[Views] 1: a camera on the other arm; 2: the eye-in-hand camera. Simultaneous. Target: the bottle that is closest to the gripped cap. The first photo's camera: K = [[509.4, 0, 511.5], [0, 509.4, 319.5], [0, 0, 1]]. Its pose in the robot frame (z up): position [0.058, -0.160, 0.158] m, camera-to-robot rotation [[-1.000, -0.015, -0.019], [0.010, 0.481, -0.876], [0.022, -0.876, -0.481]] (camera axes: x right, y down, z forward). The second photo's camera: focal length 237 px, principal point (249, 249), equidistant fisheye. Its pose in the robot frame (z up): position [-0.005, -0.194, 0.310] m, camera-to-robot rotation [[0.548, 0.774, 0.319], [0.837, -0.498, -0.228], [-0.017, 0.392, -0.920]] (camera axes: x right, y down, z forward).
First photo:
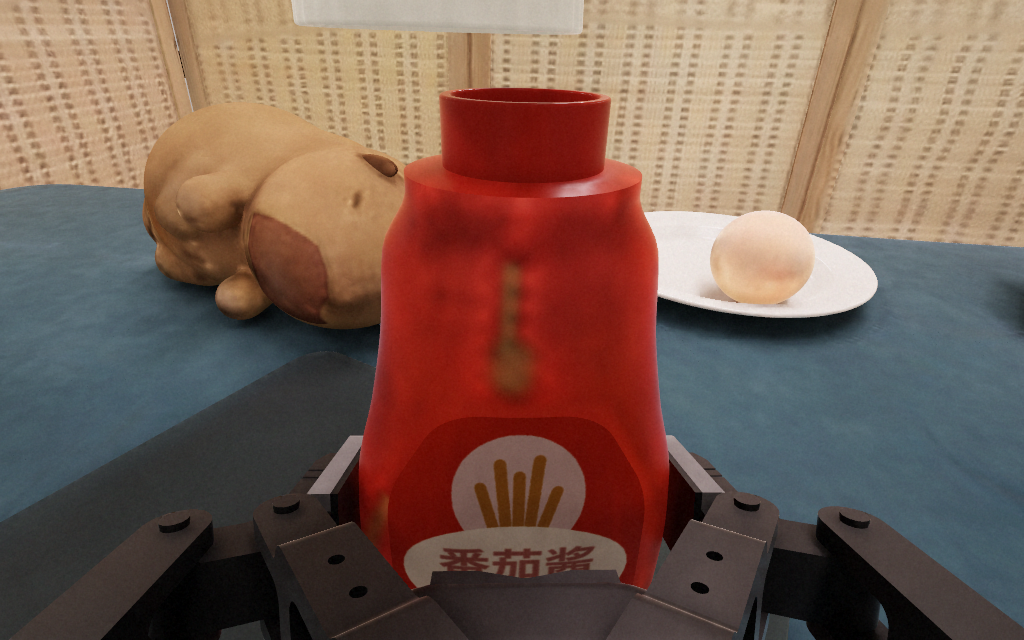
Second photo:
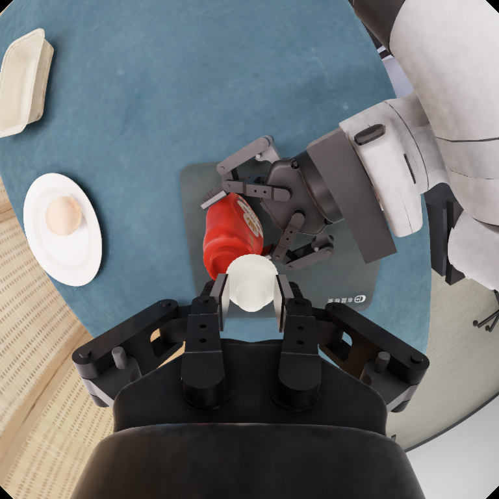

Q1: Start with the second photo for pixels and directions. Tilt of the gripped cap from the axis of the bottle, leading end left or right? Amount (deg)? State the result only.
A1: 0°
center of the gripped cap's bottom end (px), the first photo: (443, 30)
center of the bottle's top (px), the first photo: (524, 94)
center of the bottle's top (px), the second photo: (226, 269)
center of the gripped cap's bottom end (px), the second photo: (251, 277)
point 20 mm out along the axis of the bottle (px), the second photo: (223, 282)
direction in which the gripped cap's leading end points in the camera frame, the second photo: [0.02, -0.39, 0.92]
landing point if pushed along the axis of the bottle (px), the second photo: (252, 271)
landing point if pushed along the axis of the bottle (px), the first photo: (445, 101)
